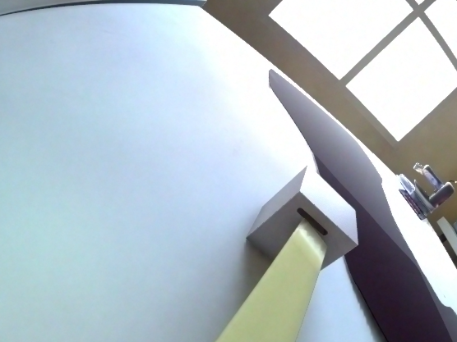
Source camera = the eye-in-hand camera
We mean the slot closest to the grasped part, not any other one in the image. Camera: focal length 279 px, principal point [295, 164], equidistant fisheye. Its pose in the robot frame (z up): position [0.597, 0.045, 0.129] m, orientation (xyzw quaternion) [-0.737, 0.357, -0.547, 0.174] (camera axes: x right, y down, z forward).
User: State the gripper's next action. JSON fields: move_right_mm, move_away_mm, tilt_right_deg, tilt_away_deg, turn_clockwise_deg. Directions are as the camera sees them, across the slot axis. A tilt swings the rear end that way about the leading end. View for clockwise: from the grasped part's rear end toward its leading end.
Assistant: {"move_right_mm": -2.9, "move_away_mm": -5.8, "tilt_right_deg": 6, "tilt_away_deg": 12, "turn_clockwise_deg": -5}
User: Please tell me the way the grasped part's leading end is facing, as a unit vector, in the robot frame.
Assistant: [0.97, -0.21, -0.10]
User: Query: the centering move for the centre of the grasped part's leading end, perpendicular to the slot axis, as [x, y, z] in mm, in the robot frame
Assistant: [0.0, 5.8, 2.9]
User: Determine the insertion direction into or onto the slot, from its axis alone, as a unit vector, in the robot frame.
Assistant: [1.00, 0.00, 0.00]
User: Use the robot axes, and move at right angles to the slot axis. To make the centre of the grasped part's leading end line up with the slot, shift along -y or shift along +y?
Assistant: +y
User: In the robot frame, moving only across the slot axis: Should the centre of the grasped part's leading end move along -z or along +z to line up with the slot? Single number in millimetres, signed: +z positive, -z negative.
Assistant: 2.9
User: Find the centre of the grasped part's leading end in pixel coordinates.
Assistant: [315, 233]
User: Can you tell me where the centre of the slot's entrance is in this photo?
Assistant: [312, 221]
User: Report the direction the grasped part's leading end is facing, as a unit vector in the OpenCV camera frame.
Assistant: [0.23, -0.12, 0.97]
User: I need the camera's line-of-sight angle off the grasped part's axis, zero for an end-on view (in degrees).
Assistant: 22.8 degrees
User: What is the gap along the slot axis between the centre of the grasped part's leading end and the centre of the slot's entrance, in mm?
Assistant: 4.9 mm
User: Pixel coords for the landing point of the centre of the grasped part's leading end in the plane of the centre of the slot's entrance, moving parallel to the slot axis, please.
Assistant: [315, 229]
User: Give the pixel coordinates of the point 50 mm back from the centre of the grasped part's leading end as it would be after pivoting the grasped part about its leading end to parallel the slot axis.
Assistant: [306, 285]
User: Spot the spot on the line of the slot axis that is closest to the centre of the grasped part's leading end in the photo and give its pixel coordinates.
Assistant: [311, 225]
